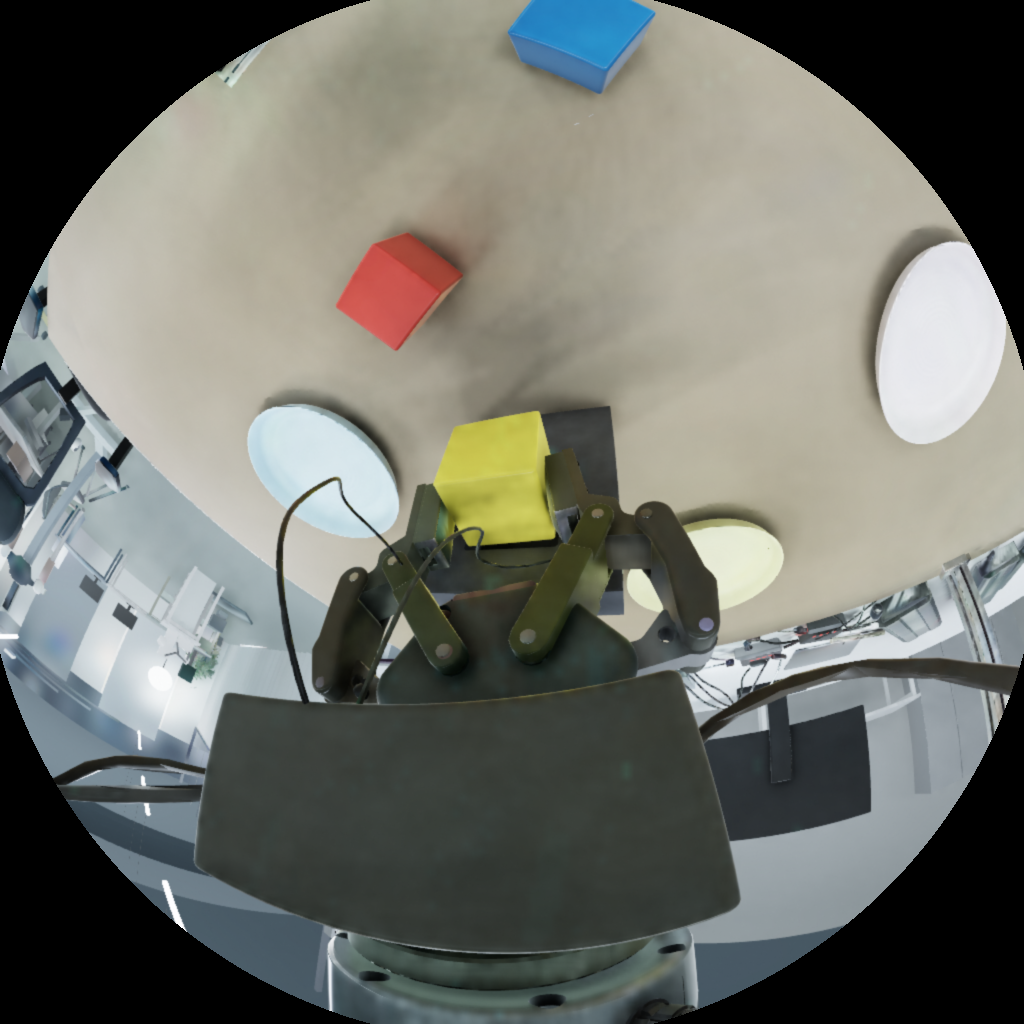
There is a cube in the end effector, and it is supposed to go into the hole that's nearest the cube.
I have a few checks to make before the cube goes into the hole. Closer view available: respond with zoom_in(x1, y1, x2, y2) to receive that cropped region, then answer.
zoom_in(420, 430, 610, 620)
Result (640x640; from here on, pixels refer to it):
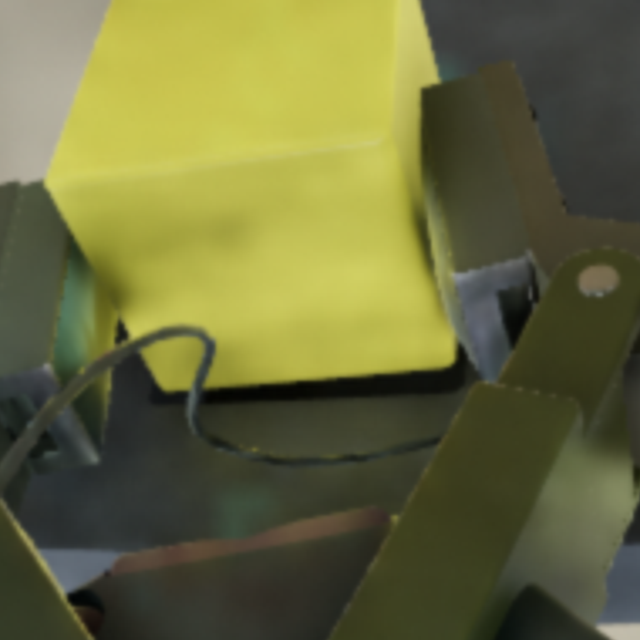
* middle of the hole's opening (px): (322, 275)
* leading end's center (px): (318, 273)
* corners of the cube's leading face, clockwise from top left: (206, 193), (460, 158), (457, 371), (162, 398)
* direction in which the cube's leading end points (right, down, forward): [0.27, 0.67, 0.70]
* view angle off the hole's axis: 45°
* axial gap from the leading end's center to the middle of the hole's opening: 1 mm
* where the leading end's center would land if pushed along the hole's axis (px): (319, 275)
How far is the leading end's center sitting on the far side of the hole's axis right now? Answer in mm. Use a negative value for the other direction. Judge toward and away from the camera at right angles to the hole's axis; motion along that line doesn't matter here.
0
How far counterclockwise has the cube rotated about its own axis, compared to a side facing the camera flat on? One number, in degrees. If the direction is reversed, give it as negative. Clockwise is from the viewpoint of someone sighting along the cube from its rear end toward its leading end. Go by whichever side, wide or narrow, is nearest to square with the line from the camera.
-21
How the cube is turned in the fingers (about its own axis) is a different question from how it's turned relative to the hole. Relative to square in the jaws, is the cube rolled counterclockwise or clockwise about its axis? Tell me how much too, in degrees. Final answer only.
10° clockwise
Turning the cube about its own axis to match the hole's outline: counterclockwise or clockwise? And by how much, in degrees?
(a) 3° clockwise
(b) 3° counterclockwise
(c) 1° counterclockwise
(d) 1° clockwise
a
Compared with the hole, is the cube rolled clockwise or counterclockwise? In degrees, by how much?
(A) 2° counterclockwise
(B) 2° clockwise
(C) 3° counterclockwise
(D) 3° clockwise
C
